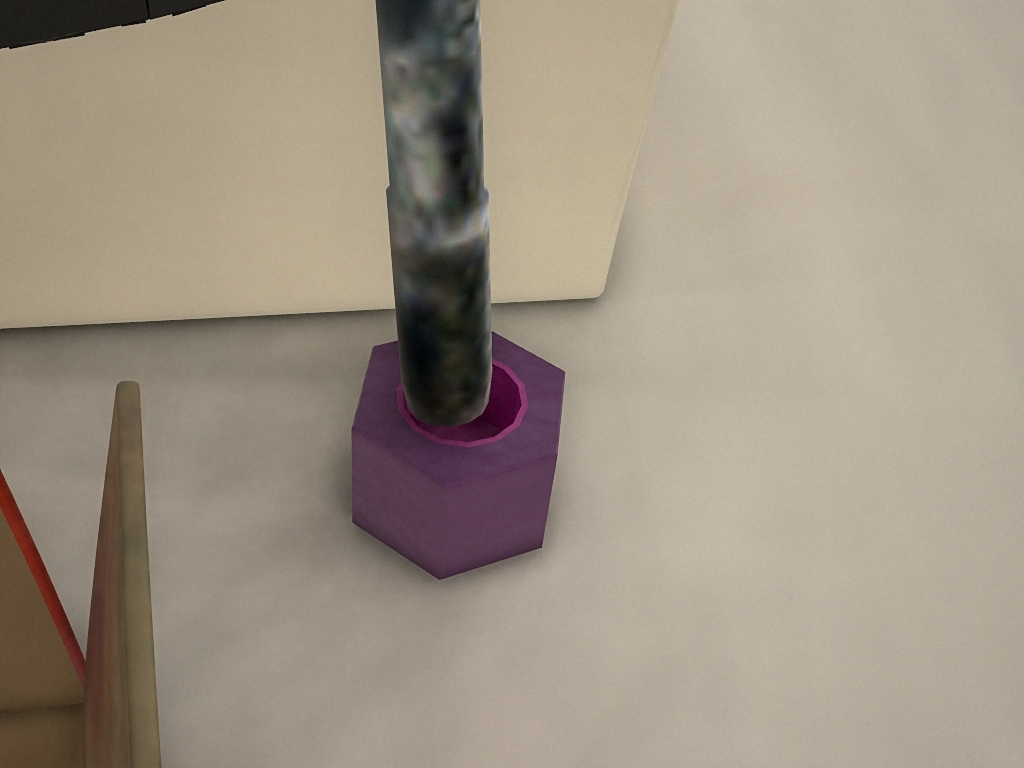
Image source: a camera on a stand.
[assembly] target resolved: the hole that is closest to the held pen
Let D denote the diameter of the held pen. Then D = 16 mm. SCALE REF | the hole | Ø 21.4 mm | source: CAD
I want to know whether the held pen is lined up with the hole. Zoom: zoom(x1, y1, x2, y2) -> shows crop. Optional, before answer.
zoom(170, 160, 610, 600)
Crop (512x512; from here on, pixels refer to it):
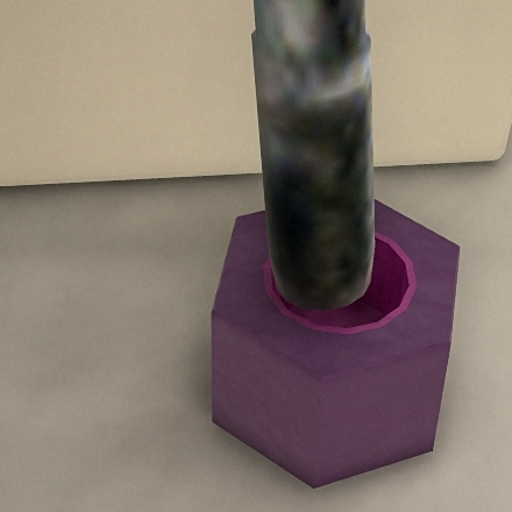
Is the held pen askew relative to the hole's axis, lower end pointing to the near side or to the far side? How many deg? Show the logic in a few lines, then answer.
Lower end at (323, 285)
30 mm back along its center line: (315, 116)
If it were straight, that would be at (333, 132)
The difference has a component of 16.3 px to the far side
At about 4.68 px/mm, that's 16.3 / 4.68 = 3.5 mm
Its upper end leans asin(3.5 / 30) = 7° that way, so its lower end points to the near side
Answer: Near side, 7 degrees
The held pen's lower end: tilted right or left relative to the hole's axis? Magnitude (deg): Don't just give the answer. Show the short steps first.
Lower end at (323, 285)
30 mm back along its center line: (315, 116)
If it were straight, that would be at (333, 132)
The difference has a component of 20.3 px left
At about 7.31 px/mm, that's 20.3 / 7.31 = 2.8 mm
Its upper end leans asin(2.8 / 30) = 5° that way, so its lower end points right
Answer: Right, 5 degrees
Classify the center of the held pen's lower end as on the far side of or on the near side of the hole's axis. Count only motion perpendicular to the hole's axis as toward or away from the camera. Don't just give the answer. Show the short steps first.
Lower end at (323, 285), hole at (339, 276)
Gap along the axis ≈ 1.2 mm
Pushed straight in, it lands at (322, 290)
Its miss has a component of 15.5 px to the near side
Scale that way ≈ 4.72 px/mm
Offset = 15.5 / 4.72 = 3.3 mm
Answer: Near side
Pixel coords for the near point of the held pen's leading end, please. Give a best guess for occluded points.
(320, 316)
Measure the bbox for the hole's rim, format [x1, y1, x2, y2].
[270, 227, 409, 327]
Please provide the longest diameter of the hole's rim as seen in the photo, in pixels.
140 px
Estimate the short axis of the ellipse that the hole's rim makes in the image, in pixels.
98 px
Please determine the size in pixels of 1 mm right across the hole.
6.5
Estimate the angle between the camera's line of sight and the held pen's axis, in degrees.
51 degrees
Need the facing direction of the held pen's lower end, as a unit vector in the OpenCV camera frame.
[0.00, 0.78, 0.62]
